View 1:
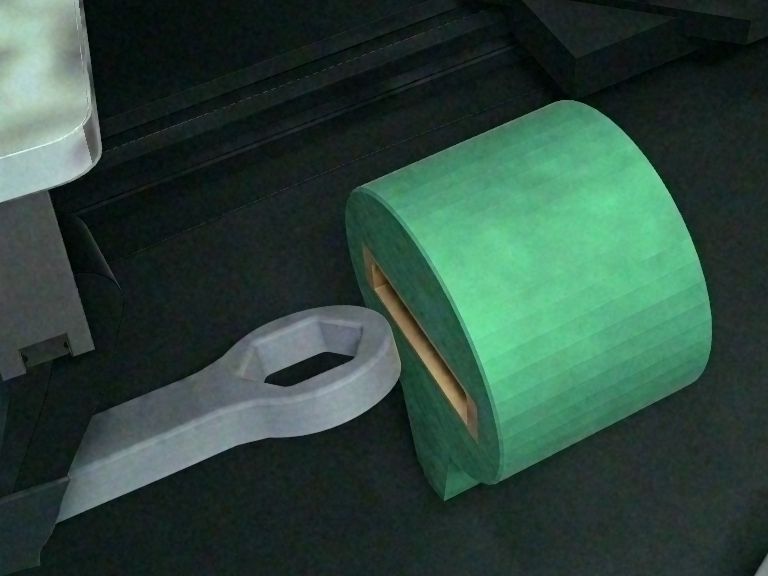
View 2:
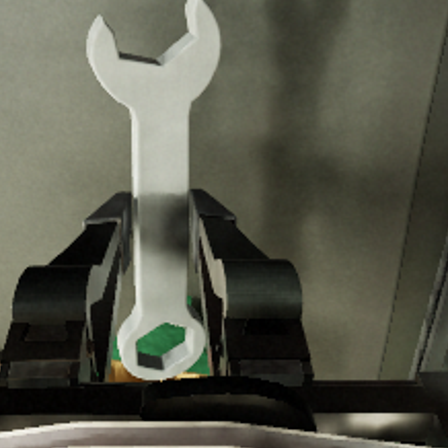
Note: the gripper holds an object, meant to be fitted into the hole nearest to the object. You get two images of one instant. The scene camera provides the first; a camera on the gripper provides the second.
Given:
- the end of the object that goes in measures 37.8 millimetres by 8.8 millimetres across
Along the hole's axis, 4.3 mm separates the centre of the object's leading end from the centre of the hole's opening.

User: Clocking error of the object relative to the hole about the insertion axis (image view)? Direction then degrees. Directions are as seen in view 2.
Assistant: CCW 28 deg
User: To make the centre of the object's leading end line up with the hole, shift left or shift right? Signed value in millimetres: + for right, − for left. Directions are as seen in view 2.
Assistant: -4.7
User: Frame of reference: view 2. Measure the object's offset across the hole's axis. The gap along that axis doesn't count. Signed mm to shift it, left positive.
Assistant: 4.7 mm
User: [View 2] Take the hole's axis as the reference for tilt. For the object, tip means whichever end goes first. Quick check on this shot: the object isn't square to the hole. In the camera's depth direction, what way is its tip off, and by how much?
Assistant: Away from the camera, 2°
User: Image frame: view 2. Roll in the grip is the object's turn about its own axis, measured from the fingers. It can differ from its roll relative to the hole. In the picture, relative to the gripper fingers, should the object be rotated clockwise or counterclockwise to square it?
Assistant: It should be rotated clockwise.
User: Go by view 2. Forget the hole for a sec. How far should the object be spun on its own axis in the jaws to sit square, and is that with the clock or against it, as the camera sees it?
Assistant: 15 degrees with the clock
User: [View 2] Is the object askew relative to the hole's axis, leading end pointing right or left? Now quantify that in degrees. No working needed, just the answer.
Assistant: 1° left
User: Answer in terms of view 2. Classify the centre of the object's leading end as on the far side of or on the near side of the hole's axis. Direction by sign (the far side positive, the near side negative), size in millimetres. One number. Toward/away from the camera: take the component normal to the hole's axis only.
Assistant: -0.9
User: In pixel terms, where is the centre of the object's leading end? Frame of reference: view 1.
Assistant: [388, 332]
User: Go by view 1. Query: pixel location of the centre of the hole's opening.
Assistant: [417, 338]
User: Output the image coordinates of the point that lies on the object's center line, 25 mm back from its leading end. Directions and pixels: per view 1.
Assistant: [280, 379]
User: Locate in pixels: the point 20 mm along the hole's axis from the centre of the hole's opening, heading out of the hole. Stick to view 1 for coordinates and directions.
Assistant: [331, 378]
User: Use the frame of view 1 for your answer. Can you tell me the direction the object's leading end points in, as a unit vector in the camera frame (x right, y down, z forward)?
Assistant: [0.89, -0.38, 0.25]
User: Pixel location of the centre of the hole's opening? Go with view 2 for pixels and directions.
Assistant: [152, 378]
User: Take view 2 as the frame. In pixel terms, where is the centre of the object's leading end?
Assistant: [163, 372]
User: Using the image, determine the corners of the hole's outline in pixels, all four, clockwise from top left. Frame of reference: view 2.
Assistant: [113, 361], [200, 375], [195, 396], [105, 381]
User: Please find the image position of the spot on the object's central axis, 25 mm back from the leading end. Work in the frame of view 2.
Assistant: [162, 329]
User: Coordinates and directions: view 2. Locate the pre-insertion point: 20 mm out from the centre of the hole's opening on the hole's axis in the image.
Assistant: [151, 344]
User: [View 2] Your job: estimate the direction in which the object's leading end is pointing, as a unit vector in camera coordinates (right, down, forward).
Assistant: [0.01, 0.90, 0.44]
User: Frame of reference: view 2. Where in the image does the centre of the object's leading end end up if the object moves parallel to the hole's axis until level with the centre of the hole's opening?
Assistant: [163, 379]
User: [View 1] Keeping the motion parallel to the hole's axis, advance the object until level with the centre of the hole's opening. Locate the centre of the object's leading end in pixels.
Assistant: [406, 323]
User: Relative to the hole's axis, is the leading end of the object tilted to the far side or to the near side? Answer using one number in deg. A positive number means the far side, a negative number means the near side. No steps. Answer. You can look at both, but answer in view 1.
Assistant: 0
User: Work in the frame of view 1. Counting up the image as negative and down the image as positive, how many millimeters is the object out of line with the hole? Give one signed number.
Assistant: -3.7 mm
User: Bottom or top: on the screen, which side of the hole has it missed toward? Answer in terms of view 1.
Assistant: top
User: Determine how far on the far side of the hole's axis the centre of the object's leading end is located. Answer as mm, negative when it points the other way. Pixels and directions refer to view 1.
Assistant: 3.0
